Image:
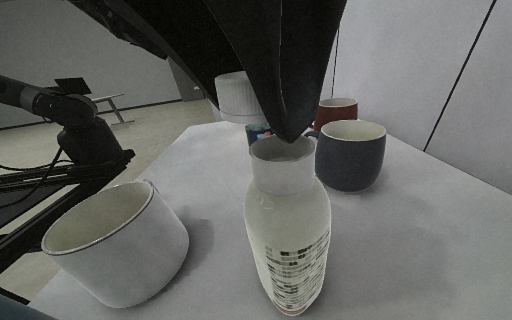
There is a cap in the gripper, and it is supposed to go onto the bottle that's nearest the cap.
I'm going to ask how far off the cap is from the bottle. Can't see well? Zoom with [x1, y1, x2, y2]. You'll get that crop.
[170, 30, 350, 210]
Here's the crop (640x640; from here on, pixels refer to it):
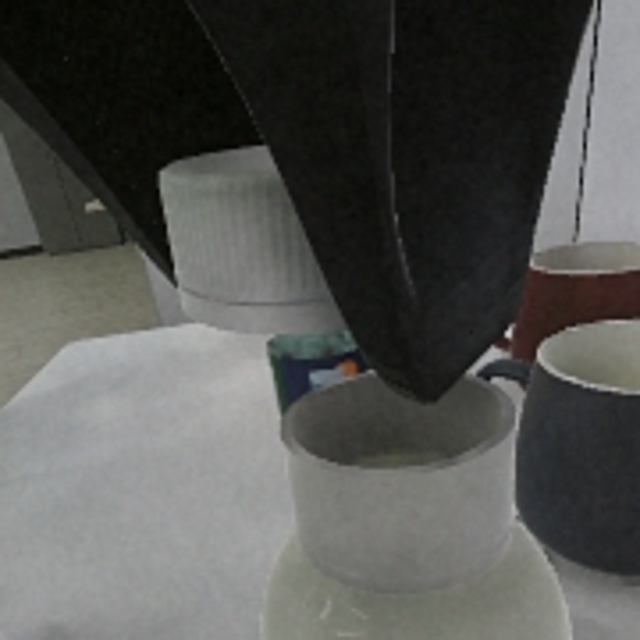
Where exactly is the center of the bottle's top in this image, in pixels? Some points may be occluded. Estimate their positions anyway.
(393, 412)
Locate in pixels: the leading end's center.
(313, 286)
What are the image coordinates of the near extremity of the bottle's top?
(407, 475)
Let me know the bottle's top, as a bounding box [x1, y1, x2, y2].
[278, 367, 516, 476]
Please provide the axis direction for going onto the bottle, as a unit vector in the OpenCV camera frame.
[0.14, 0.85, 0.51]
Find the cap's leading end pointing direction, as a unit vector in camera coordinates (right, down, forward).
[0.08, 0.83, 0.55]
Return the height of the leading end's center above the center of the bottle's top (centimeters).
1.65 cm
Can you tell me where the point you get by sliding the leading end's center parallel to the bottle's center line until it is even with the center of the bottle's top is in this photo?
(327, 388)
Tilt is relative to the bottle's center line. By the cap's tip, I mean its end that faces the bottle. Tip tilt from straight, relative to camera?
3° away from the camera.
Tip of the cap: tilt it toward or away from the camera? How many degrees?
Toward, 3°
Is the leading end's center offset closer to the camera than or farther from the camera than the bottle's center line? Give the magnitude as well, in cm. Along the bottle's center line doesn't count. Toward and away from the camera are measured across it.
farther, 1.12 cm
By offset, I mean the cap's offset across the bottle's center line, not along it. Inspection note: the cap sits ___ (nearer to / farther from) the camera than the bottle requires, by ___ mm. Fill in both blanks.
Farther from, 11.2 mm
